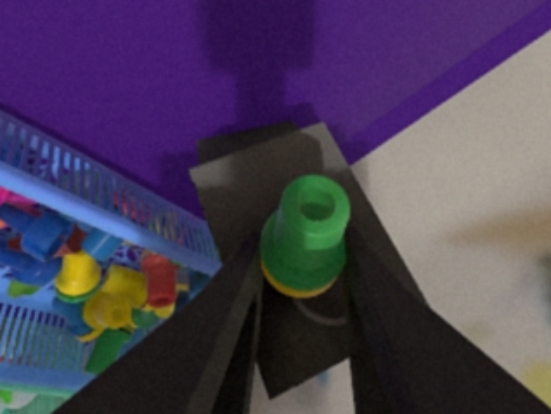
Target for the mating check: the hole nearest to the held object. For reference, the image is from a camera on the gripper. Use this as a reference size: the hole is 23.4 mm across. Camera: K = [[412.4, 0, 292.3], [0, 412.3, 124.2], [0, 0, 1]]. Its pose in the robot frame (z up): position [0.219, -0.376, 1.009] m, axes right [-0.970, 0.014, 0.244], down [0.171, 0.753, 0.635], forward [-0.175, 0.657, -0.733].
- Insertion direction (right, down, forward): [-0.06, 0.54, 0.84]
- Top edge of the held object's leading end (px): (299, 218)
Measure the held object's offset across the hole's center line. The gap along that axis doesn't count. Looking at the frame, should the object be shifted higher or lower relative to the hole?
Lower
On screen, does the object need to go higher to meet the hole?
No
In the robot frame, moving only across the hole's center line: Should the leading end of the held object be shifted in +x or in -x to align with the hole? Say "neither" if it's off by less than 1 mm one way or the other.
-x
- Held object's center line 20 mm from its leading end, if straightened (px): (306, 232)
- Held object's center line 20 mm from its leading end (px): (309, 225)
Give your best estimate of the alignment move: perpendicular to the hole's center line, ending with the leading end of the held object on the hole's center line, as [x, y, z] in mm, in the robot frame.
[-8.4, 1.5, 5.1]
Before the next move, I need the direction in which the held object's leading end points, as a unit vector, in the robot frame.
[0.06, 0.98, -0.21]
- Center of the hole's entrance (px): (331, 274)
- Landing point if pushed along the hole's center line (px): (298, 262)
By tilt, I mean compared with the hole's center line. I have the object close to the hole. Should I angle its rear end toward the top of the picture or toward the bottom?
Bottom
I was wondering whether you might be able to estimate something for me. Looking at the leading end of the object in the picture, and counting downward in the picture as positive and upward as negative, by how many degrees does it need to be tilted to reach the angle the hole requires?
-5.2°
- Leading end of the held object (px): (300, 255)
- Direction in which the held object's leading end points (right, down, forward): [-0.09, 0.61, 0.78]
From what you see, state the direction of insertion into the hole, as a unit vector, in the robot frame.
[0.00, 0.96, -0.29]
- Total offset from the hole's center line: 10 mm
